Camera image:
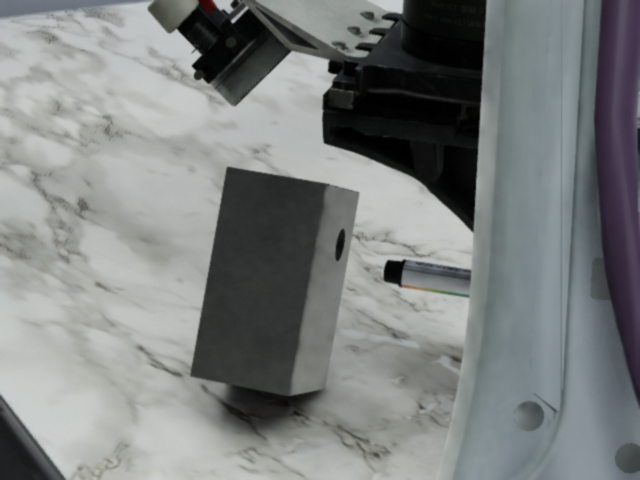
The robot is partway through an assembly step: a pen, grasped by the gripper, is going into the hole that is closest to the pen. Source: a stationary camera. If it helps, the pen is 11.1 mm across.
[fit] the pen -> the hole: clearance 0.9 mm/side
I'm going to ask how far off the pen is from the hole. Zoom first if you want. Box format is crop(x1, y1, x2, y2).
crop(300, 160, 500, 360)
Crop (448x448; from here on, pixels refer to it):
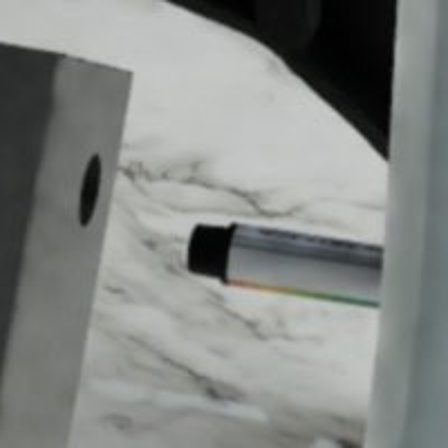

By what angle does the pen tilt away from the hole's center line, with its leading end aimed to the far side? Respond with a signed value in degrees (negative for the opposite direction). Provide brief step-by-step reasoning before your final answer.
Leading end at (192, 248)
20 mm back along its center line: (304, 265)
If it were straight, that would be at (304, 268)
The difference has a component of 0.2 px to the near side
At about 1.03 px/mm, that's 0.2 / 1.03 = 0.2 mm
Its rear end leans asin(0.2 / 20) = 1° that way, so its leading end points to the far side
=> 1
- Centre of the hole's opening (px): (90, 190)
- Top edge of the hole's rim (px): (96, 153)
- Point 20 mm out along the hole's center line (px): (200, 210)
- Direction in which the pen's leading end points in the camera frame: [-0.96, -0.15, 0.25]
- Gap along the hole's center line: 19.2 mm
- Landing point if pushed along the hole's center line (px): (87, 229)
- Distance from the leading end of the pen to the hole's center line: 7.5 mm
